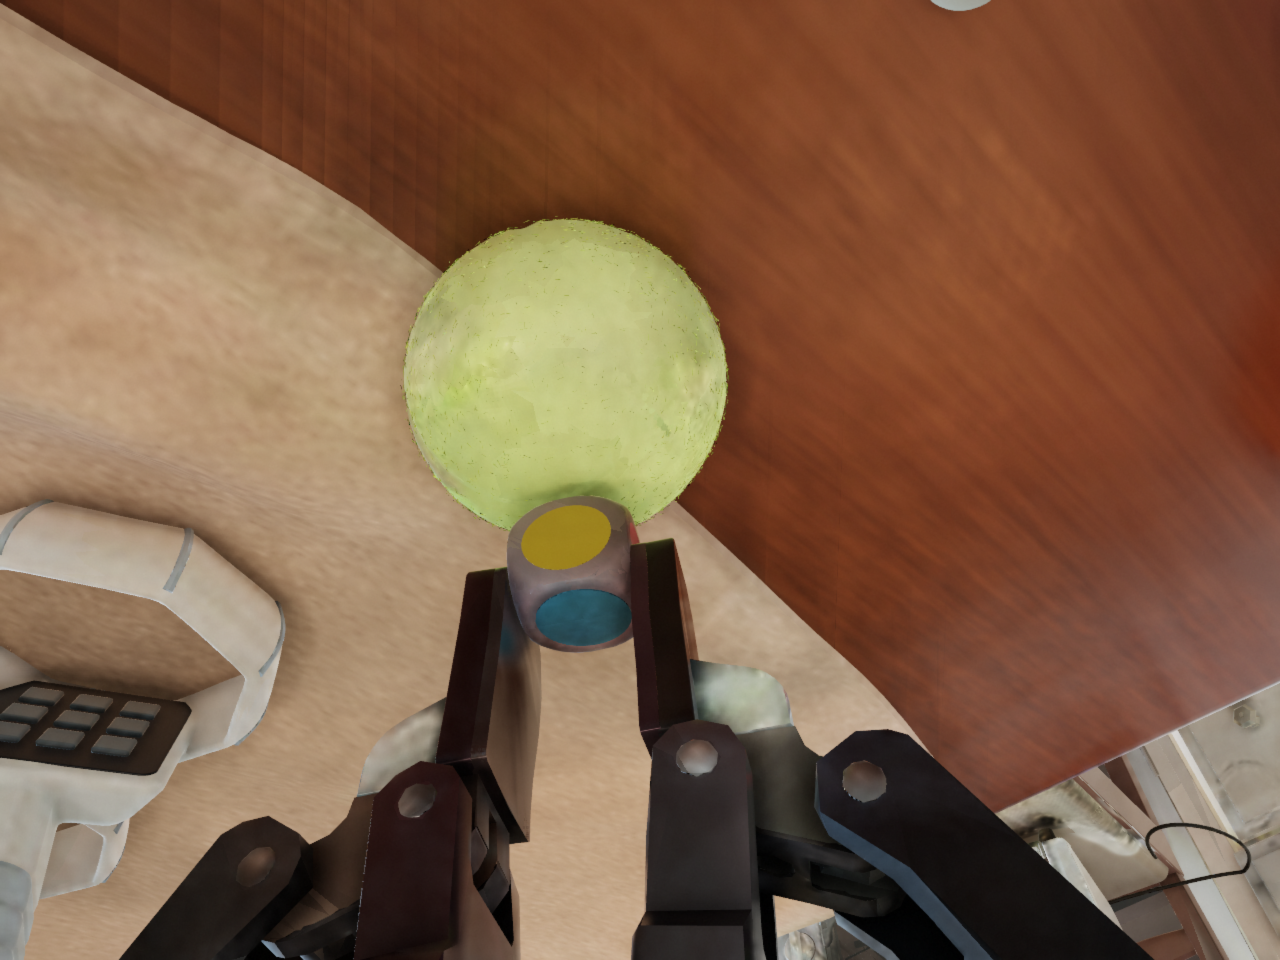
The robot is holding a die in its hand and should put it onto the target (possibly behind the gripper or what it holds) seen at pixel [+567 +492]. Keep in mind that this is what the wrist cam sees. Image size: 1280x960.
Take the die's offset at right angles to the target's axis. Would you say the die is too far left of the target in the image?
No

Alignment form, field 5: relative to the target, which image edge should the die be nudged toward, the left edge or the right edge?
Left edge

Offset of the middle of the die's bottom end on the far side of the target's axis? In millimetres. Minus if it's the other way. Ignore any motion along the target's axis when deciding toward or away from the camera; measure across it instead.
2

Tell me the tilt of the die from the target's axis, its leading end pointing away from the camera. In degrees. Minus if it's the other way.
0
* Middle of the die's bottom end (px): [579, 533]
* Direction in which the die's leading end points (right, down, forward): [-0.06, -0.67, 0.74]
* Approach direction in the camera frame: [-0.06, -0.67, 0.74]
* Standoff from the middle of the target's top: 8 mm
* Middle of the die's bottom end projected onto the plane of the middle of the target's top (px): [578, 502]
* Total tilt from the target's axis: 0 deg
